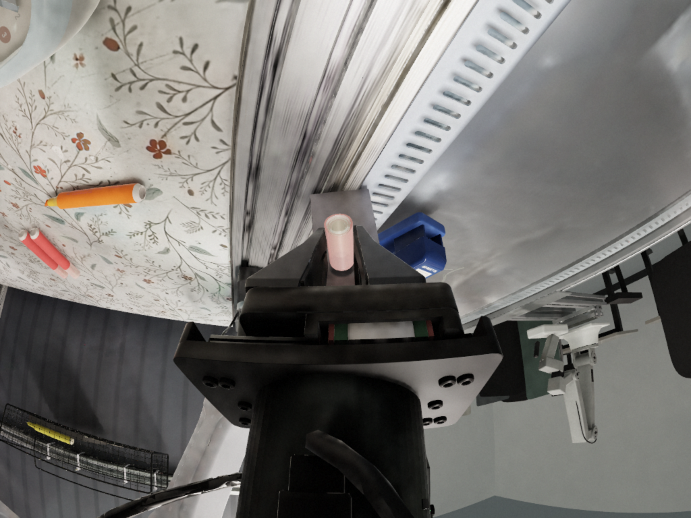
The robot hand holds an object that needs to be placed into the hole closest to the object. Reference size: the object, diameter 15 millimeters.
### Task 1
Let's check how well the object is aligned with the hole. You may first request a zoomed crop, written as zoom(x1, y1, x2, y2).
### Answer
zoom(300, 210, 400, 310)
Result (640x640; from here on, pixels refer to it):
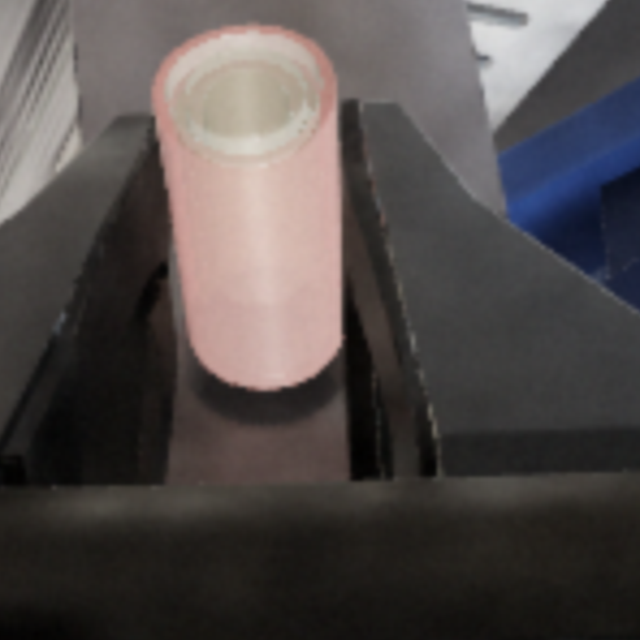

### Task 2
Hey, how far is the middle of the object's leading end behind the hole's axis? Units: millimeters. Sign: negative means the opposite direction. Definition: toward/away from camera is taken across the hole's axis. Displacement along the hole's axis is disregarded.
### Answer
0

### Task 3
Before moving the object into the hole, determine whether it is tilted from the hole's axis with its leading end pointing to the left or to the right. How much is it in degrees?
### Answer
Right, 1 degree

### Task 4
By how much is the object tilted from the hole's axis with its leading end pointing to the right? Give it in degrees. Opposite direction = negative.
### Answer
+1

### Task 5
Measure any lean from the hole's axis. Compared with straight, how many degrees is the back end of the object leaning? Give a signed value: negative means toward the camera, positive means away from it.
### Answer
+7°

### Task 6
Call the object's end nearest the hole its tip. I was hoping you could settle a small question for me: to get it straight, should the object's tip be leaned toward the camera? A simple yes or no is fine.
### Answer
No
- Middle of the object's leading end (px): (266, 321)
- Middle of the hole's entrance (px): (266, 345)
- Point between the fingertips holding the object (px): (257, 169)
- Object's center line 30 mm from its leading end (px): (248, 129)
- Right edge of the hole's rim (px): (354, 340)
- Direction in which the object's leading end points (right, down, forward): [0.04, 0.53, 0.85]
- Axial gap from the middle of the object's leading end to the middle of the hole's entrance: 5 mm
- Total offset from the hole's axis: 0 mm
